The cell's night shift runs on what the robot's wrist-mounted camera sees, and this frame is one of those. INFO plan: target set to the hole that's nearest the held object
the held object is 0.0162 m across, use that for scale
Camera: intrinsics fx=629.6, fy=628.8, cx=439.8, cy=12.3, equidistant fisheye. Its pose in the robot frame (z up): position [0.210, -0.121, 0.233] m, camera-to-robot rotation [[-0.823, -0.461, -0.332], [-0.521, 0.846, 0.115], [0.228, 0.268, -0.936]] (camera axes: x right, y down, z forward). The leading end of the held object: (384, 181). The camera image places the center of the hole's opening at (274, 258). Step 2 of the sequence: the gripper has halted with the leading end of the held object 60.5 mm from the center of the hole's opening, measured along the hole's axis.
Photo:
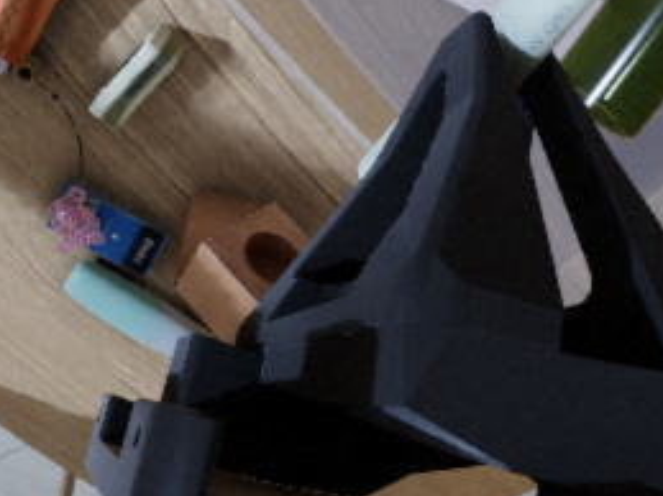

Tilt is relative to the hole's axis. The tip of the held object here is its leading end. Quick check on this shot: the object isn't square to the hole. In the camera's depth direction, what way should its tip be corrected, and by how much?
Toward the camera, 5°
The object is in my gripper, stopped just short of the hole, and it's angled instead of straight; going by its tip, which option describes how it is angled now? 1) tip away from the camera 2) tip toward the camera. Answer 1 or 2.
1
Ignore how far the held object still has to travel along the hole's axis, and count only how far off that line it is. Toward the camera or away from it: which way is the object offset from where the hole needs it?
Toward
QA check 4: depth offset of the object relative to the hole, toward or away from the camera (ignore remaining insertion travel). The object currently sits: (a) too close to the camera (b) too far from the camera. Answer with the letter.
a
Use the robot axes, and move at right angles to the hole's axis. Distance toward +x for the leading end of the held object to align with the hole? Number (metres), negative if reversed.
0.0050
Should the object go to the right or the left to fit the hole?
It should go to the left.
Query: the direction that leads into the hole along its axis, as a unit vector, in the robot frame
[0.00, 0.97, -0.23]
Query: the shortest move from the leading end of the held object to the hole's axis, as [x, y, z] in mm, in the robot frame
[5.0, -3.7, -15.6]
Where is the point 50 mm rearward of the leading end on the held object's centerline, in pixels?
(505, 47)
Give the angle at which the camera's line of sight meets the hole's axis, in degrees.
44°
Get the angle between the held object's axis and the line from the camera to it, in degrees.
50°
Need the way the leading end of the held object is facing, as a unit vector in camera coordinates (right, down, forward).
[-0.56, 0.71, 0.42]
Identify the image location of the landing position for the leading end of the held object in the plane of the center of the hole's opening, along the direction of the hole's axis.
(284, 302)
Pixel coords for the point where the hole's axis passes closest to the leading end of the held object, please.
(367, 135)
